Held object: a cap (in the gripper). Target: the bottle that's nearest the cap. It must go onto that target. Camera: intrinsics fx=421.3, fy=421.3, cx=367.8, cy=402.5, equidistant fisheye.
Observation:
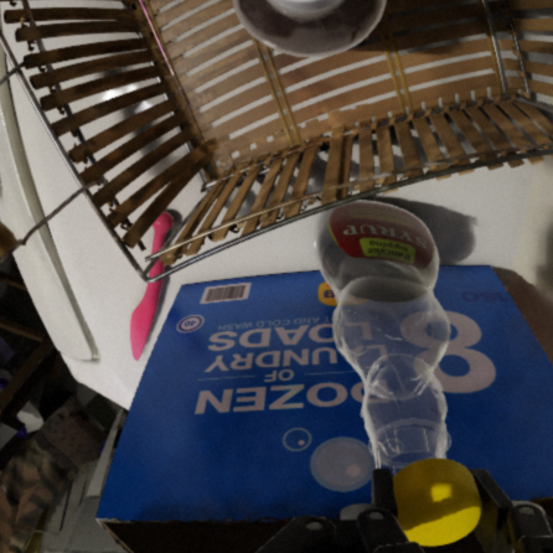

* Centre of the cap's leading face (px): (431, 491)
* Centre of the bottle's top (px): (411, 471)
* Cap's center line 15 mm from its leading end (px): (437, 518)
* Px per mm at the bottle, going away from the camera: 1.3
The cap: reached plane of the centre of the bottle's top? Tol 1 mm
No
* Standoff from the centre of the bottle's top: 11.0 mm
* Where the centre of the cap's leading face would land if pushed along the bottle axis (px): (427, 468)
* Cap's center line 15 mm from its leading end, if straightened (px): (437, 524)
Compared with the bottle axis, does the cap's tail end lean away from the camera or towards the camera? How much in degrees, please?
Towards, 15°
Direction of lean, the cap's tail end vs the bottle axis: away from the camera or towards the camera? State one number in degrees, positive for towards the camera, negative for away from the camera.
15
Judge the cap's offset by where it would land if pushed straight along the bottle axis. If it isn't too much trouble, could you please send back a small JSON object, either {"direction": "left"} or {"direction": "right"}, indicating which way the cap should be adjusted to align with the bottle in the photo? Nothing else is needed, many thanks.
{"direction": "left"}
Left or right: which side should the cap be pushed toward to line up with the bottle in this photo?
left
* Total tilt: 15°
